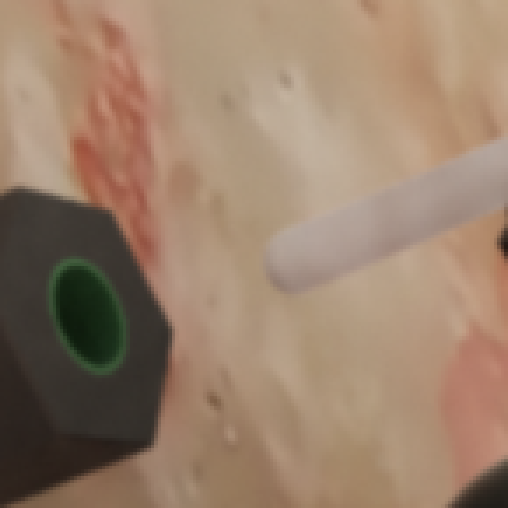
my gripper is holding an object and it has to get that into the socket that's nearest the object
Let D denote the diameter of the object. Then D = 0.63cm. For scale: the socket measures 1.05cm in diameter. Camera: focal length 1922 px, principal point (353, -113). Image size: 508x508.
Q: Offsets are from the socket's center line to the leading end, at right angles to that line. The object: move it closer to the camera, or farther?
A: Closer
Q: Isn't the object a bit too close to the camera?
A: No
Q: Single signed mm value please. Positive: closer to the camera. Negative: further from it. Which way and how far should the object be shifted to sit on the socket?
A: 2.6
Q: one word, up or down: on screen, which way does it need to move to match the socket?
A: up
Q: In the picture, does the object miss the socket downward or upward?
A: It misses downward in the picture.
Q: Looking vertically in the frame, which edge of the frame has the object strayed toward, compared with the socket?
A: The bottom edge
